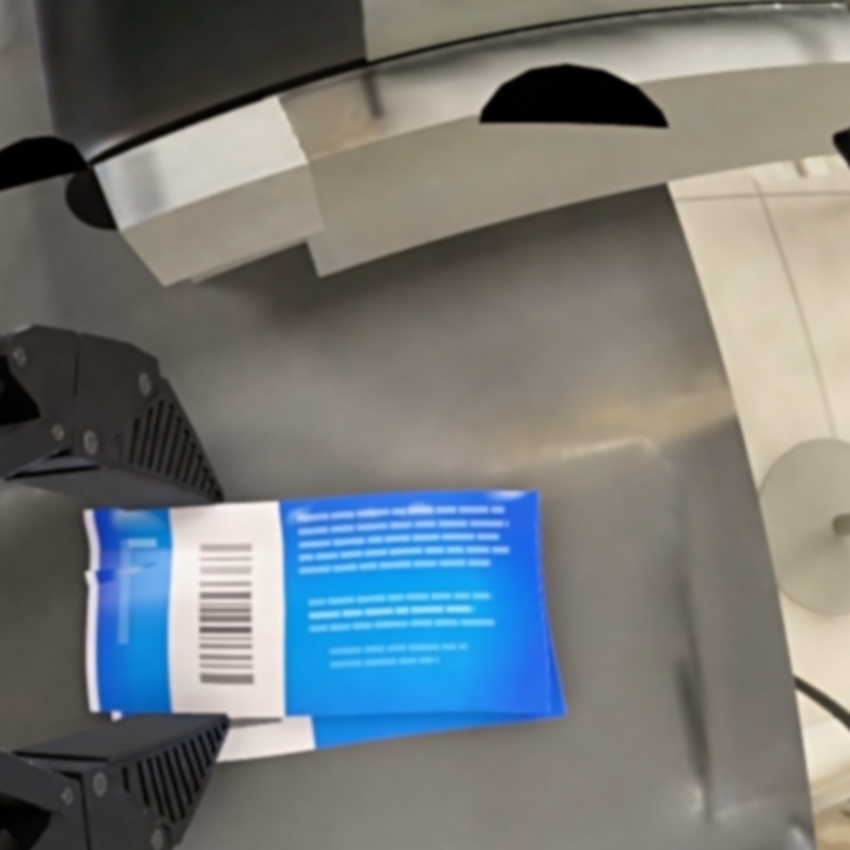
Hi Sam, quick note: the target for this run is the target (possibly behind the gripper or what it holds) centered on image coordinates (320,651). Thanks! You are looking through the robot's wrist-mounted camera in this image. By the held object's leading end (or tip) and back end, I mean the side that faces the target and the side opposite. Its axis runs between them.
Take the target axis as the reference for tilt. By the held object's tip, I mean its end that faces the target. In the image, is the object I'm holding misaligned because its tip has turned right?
Yes
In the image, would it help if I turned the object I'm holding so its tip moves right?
No
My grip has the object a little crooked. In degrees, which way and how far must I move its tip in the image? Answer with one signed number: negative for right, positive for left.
5°
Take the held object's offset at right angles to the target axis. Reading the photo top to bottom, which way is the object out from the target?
Toward the top
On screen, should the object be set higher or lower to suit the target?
lower
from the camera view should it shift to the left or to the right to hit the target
to the right
